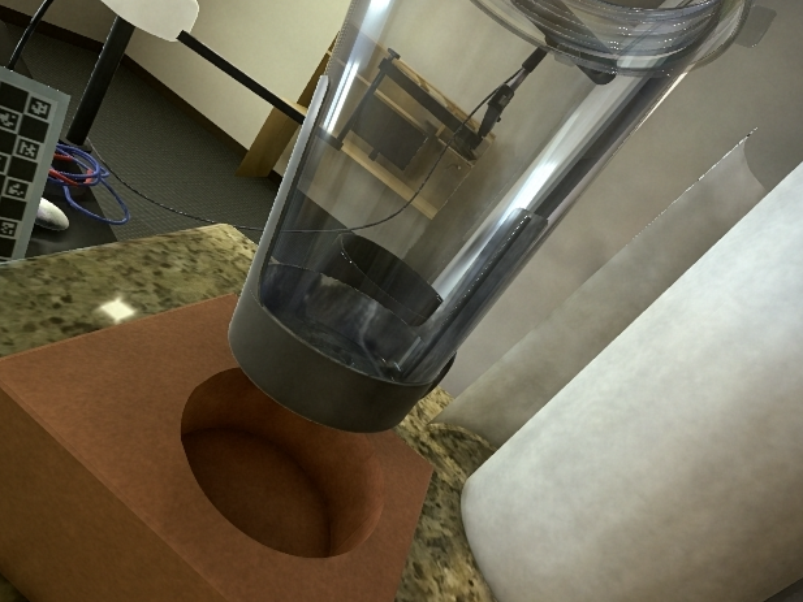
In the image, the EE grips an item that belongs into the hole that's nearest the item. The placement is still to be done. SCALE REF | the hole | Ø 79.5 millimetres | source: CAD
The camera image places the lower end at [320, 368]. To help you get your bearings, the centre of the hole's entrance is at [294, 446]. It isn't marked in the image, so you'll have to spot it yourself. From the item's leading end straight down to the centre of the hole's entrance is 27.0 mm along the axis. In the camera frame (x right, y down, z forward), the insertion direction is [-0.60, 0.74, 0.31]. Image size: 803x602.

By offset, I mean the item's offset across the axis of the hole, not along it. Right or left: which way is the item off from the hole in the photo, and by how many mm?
Left, 10.4 mm
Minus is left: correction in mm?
10.4 mm
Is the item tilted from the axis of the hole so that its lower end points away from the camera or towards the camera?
Towards
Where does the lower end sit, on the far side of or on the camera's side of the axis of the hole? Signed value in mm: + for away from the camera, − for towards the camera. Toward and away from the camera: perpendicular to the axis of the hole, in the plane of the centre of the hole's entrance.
7.7
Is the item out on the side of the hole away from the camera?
Yes
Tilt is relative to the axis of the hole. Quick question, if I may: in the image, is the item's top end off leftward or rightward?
It is off 8° leftward.
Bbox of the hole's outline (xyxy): [180, 366, 384, 558]
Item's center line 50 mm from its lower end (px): [389, 248]
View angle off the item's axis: 63°
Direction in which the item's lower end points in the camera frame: [-0.50, 0.83, 0.26]
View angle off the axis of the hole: 50°
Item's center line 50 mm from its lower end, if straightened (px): [404, 261]
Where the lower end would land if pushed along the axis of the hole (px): [281, 418]
